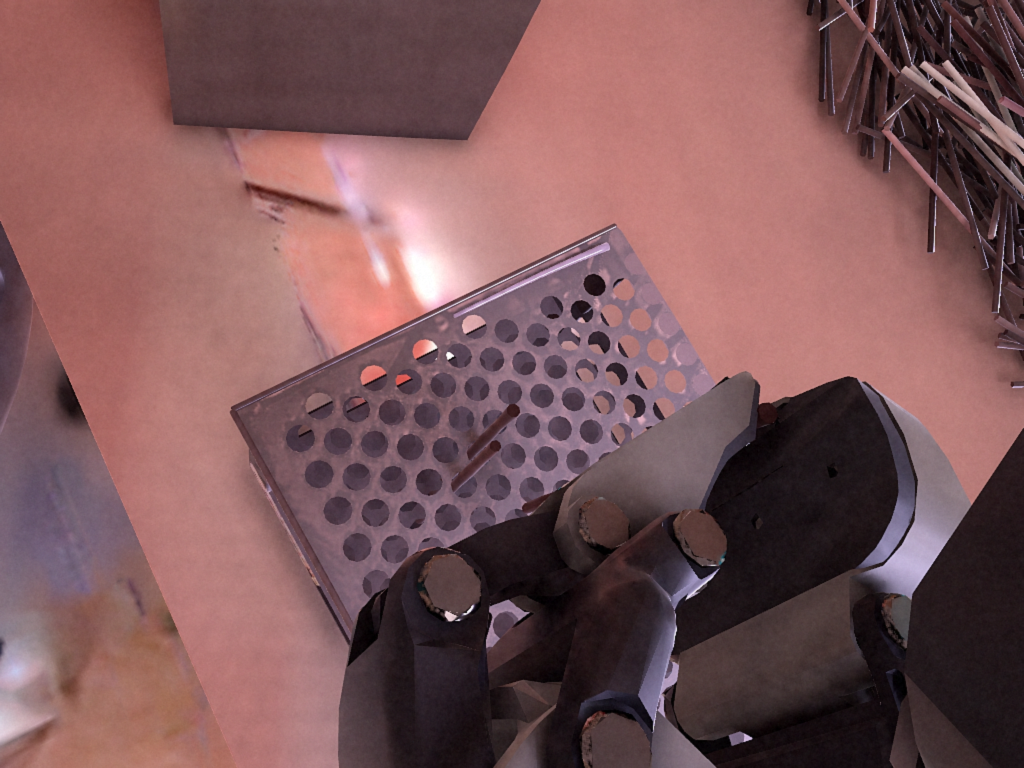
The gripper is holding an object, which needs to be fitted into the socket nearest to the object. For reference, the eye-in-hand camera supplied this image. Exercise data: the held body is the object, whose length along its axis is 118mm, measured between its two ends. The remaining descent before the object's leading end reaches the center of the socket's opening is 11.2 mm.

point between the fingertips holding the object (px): (732,382)
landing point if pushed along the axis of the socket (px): (515,512)

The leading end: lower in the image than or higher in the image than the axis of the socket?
higher

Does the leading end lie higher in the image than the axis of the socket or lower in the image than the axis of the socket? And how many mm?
2.7 mm higher
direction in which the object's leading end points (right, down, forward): [-0.31, 0.27, 0.91]
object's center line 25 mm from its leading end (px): (558,496)
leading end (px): (527,508)

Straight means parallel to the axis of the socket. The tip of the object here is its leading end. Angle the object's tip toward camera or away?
away

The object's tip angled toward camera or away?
toward

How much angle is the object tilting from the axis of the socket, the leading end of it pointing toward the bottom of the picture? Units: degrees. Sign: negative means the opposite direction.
0
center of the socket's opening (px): (517,522)
